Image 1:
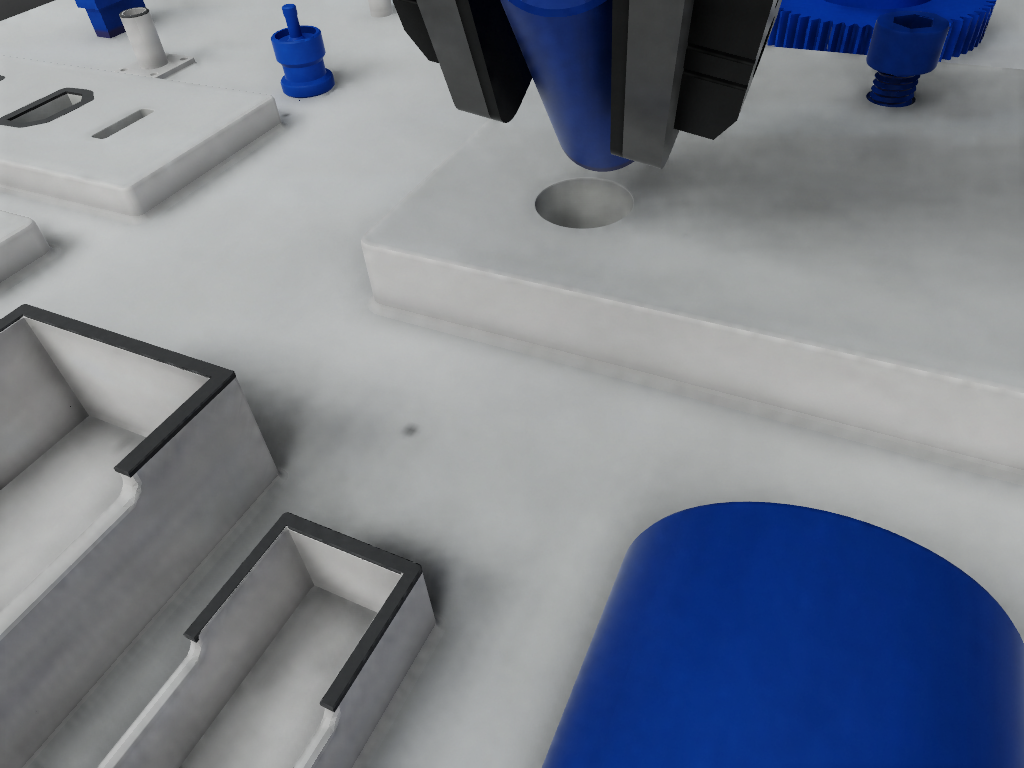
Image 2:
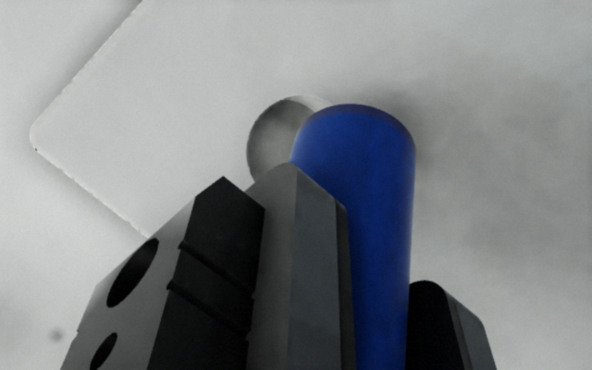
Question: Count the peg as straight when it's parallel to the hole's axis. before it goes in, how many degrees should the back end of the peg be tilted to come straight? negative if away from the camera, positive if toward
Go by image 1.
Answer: -44°
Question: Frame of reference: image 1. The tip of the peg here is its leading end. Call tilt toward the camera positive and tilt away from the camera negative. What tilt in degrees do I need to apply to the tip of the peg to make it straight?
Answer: +44°
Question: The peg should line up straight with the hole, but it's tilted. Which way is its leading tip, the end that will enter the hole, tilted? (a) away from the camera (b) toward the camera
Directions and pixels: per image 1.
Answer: a
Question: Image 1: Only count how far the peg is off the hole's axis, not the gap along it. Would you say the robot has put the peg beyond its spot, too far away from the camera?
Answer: Yes
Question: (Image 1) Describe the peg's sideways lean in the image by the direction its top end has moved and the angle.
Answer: Left, 6°
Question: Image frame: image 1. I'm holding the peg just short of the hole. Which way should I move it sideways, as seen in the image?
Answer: Left.
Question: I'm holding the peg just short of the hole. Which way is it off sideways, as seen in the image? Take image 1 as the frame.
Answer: Right.
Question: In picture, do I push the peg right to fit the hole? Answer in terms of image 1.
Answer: No
